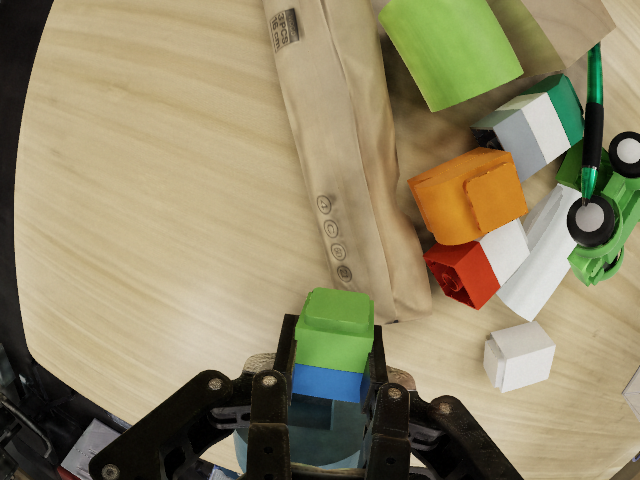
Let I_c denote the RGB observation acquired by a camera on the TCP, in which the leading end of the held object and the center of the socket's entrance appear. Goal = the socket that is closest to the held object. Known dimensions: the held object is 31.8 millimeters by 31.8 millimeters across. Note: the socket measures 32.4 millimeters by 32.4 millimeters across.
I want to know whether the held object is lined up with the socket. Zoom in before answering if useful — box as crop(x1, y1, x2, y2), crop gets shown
crop(200, 270, 400, 470)
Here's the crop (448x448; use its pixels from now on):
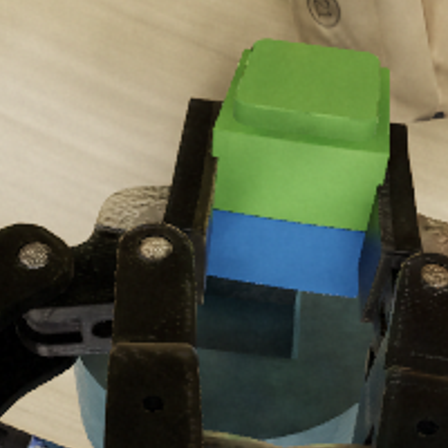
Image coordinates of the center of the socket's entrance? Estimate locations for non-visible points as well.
[233, 301]
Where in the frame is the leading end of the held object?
[290, 238]
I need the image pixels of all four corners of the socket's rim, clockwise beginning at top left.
[178, 247], [302, 262], [297, 359], [155, 341]
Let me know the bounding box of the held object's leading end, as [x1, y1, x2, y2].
[205, 184, 363, 298]
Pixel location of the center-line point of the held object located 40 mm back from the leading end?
[310, 89]
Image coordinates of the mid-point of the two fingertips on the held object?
[296, 144]
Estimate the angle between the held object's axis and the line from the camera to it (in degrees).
47°
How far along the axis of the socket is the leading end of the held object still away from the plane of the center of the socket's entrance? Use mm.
23.2 mm
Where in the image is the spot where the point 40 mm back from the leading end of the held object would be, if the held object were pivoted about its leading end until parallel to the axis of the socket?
[312, 89]
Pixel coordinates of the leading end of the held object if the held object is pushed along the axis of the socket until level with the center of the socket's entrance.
[279, 304]
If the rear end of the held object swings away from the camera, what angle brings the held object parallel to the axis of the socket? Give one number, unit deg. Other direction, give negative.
0
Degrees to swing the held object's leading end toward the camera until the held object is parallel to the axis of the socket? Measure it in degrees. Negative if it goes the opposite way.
0
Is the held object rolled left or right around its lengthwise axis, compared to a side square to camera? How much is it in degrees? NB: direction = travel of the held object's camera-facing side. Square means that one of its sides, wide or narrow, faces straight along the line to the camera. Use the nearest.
left, 2°
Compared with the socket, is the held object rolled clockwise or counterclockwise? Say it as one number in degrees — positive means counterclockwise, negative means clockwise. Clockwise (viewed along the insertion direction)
-5
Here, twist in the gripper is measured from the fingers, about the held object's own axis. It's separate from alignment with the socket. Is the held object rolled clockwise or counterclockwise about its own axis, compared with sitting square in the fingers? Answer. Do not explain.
clockwise
